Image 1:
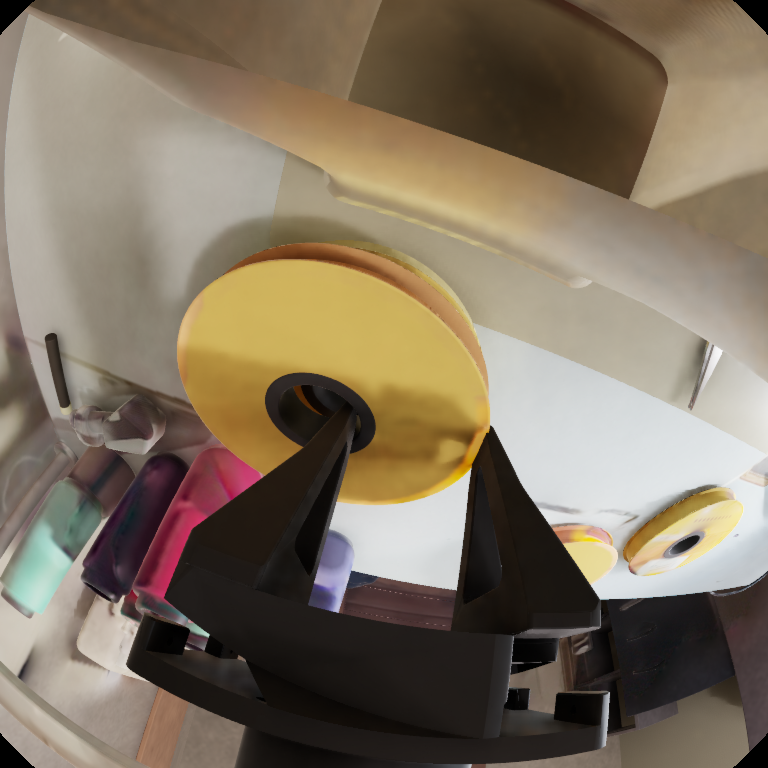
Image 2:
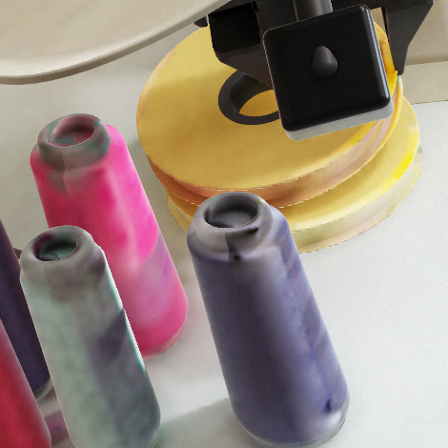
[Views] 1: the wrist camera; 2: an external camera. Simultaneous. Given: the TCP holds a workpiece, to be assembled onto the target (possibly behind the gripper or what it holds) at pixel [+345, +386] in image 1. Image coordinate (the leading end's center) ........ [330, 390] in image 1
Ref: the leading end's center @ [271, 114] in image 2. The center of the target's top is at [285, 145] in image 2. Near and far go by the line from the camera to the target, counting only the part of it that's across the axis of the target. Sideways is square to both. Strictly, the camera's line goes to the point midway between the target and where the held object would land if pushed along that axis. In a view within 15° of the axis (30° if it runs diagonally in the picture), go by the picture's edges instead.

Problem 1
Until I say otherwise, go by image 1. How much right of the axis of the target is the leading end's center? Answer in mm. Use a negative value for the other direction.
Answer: -5.2

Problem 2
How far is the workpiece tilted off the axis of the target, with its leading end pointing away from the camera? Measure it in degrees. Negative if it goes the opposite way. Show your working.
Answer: If it were straight, the workpiece would be seen about 38° from end-on
It's seen about 46° from end-on
Its back end leans 46 - 38 = 8° farther from the camera, so its leading end points closer to the camera
Final answer: -8

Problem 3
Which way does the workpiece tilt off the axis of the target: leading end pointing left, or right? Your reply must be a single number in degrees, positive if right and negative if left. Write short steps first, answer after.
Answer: Leading end at [330, 390]
10 mm back along its center line: [323, 408]
If it were straight, that would be at [324, 406]
The difference has a component of 0.8 px left
At about 2.67 px/mm, that's 0.8 / 2.67 = 0.3 mm
Its back end leans asin(0.3 / 10) = 2° that way, so its leading end points right
Final answer: 2

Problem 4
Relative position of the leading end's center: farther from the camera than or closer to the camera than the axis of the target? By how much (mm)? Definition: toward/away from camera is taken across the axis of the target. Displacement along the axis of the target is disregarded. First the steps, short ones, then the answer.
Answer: Image 1: leading end at [330, 390], target at [345, 386]
Image 2: leading end at [271, 114], target at [285, 145]
Let g be the gap along the axis, d the offset away from image 1's camera, and s the offset to the right in image 1
s ≈ -5.2 mm
In image 1 it looks 3.5 mm out along the axis: 0.59 g + 0.81 d + 0.02 s = 3.5
In image 2 it looks 15.4 mm out along the axis: 0.8 g - 0.57 d - 0.18 s = 15.4
Solving: g = 14.0 mm, d = -5.7 mm
Final answer: closer, 5.7 mm
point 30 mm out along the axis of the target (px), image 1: [330, 432]
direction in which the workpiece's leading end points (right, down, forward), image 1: [0.18, -0.65, 0.74]
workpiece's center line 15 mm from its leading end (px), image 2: [263, 91]
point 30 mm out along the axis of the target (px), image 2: [274, 93]
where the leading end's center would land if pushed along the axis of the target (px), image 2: [276, 138]
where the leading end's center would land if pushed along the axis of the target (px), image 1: [337, 372]

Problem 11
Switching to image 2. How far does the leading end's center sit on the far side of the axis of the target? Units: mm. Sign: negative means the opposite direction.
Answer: 7.1

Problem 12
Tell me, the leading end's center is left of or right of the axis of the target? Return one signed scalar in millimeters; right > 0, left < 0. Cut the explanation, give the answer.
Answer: -3.3

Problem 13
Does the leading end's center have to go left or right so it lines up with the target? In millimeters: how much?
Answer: right, 3.3 mm

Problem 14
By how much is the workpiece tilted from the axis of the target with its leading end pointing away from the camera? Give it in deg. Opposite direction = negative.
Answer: 7

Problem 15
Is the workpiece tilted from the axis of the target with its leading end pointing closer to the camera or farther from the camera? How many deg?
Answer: farther, 7°
